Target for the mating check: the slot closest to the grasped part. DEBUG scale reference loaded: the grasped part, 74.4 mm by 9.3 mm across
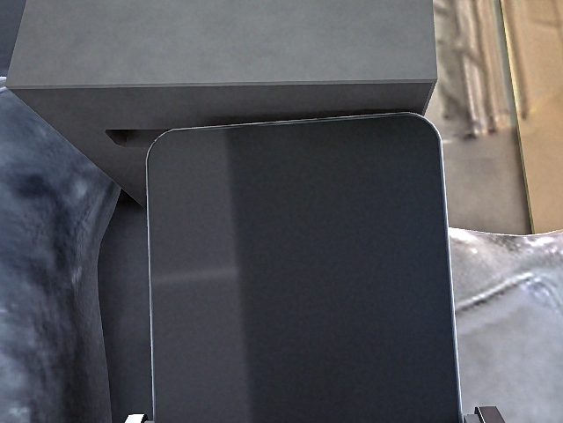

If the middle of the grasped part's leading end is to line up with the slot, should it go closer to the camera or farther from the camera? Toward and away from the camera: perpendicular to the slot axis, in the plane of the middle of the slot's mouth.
farther
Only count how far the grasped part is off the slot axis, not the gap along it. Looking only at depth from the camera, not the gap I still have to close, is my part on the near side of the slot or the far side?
It's on the near side.
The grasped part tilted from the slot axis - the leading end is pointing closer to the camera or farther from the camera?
closer
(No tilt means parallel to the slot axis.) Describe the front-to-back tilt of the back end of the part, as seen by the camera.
Leaning away from the camera
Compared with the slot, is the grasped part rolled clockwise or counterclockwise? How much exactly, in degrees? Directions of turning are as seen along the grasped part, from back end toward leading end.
0 deg
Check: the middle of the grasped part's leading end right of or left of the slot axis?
right
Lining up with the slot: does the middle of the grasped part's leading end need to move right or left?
left
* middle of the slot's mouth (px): x=235, y=138
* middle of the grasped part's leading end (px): x=289, y=123
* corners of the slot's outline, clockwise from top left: x=102, y=129, x=368, y=127, x=365, y=146, x=119, y=147
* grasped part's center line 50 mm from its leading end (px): x=299, y=320
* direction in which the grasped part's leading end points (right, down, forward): [-0.05, -1.00, 0.07]
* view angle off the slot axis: 64 deg
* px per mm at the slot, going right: 3.4
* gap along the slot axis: 4.0 mm
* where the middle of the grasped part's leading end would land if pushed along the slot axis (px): x=289, y=110
